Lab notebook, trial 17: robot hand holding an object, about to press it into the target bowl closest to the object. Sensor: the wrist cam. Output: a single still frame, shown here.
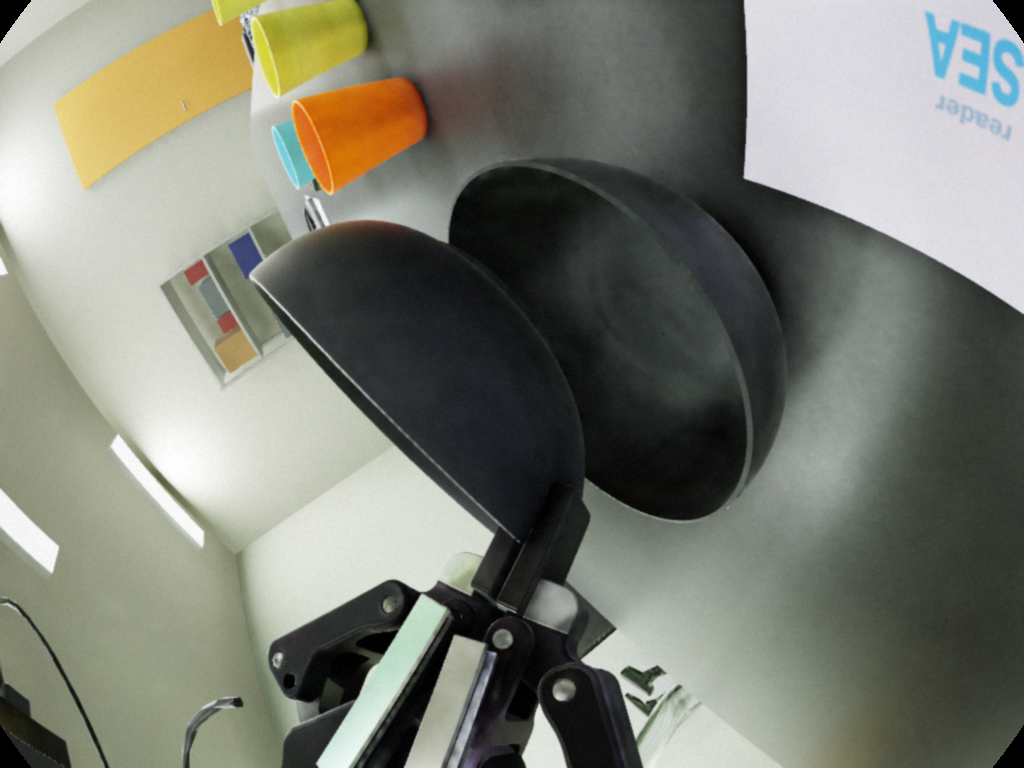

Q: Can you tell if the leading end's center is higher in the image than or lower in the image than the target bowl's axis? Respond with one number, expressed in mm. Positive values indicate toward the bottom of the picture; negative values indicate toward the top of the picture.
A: -37.1

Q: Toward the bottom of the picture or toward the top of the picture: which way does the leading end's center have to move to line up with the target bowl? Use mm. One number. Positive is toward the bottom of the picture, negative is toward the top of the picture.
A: 37.1

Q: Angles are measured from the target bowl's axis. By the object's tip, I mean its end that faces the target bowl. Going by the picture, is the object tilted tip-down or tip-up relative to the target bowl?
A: tip-up

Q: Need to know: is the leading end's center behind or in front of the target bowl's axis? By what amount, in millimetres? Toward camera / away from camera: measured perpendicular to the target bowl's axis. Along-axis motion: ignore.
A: 25.0 mm behind

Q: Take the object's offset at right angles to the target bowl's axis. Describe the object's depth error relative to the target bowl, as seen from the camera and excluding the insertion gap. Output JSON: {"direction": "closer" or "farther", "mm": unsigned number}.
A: {"direction": "farther", "mm": 25.0}
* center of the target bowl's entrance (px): [569, 365]
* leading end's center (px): [477, 322]
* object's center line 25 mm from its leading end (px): [439, 359]
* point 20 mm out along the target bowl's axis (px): [532, 391]
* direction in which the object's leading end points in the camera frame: [0.64, -0.70, 0.32]
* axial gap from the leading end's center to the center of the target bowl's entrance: 14.6 mm
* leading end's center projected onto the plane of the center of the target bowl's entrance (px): [503, 307]
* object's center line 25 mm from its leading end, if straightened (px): [431, 350]
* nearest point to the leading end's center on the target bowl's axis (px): [543, 384]
